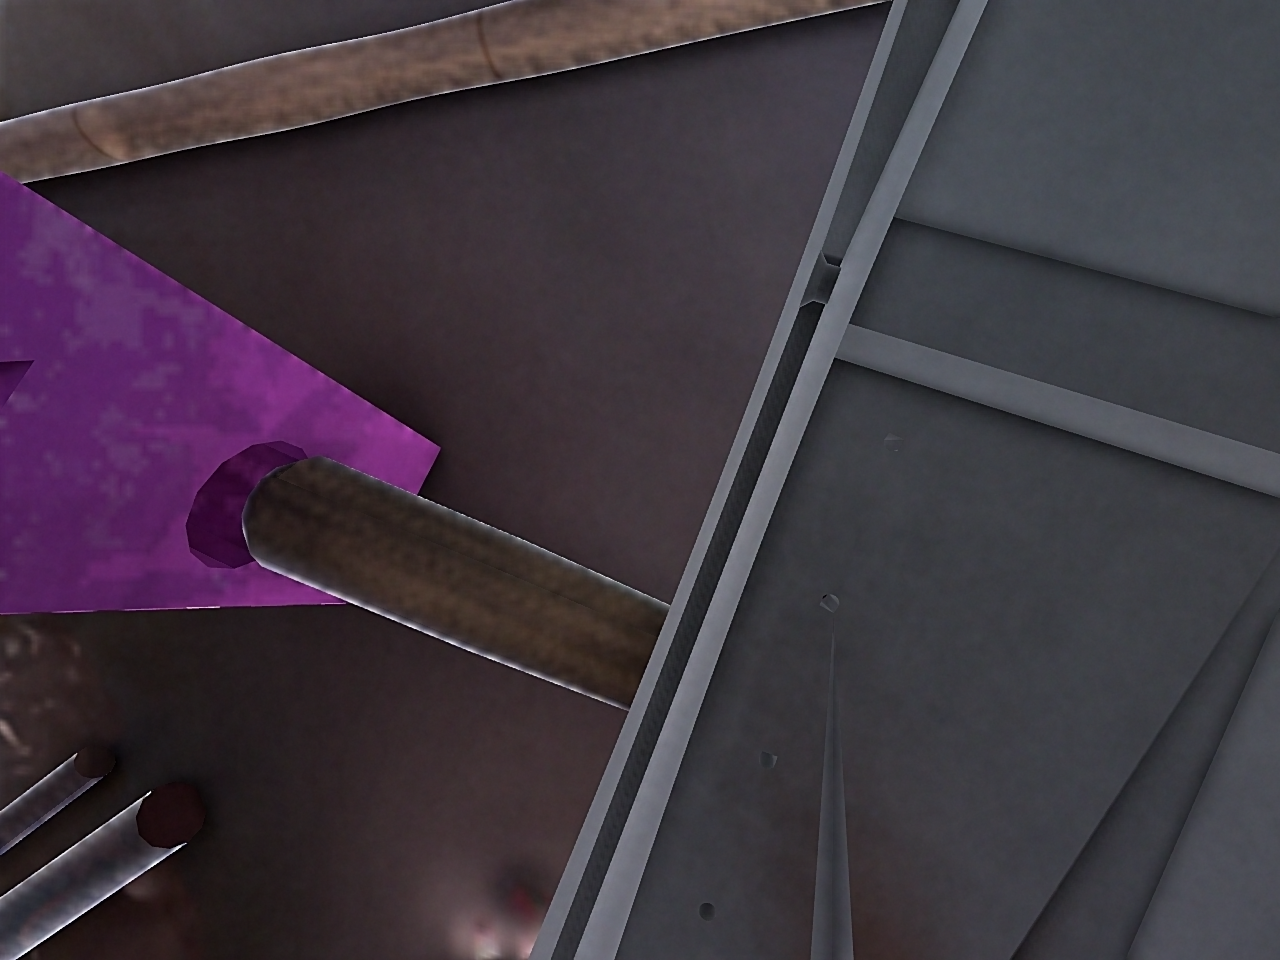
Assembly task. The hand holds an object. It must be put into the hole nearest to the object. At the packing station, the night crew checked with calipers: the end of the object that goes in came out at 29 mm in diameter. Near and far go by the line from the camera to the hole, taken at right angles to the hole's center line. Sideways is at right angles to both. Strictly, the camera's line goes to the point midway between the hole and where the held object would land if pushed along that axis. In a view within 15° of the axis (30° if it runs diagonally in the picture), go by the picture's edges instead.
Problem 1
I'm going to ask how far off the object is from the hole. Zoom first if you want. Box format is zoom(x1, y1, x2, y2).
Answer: zoom(70, 150, 740, 820)
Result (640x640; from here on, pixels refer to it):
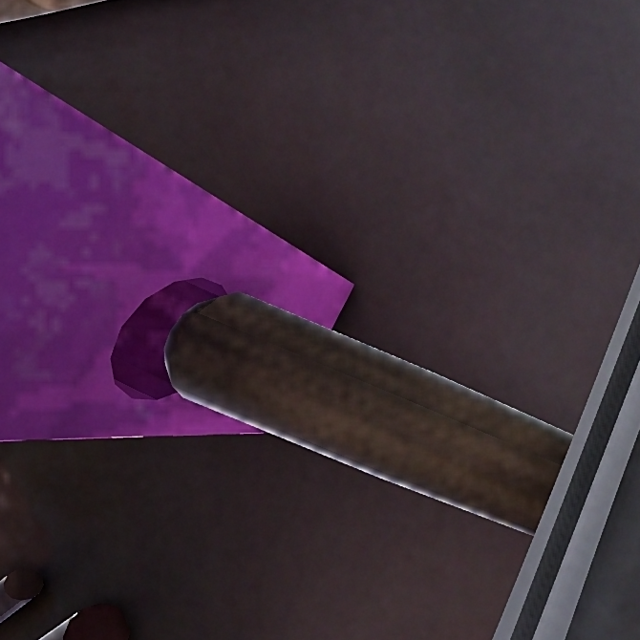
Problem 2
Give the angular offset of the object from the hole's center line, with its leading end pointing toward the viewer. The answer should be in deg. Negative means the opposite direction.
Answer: 5
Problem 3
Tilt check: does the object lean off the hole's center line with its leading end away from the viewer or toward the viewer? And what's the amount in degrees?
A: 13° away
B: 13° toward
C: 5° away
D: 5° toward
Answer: D
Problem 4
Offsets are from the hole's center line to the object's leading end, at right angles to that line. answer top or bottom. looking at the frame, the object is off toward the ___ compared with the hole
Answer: top
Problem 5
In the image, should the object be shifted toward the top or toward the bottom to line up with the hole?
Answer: Toward the bottom
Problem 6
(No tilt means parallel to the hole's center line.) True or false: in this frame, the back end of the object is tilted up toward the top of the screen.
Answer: True
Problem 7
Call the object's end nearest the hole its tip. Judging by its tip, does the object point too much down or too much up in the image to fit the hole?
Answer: down
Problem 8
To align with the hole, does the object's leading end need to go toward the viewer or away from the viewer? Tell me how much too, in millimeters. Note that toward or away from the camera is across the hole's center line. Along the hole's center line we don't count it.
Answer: toward, 1.5 mm
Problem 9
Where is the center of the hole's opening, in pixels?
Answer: [179, 339]
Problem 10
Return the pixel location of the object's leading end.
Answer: [198, 336]
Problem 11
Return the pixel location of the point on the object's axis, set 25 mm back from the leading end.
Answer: [287, 373]
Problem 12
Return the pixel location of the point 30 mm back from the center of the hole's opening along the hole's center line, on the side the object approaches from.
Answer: [281, 386]
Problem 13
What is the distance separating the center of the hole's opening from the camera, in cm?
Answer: 15.5 cm
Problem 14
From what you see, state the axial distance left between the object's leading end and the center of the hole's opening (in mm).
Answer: 2.7 mm
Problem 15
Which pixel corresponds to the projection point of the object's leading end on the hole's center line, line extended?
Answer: [188, 343]
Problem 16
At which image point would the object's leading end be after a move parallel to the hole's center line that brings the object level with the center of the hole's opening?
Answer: [189, 332]
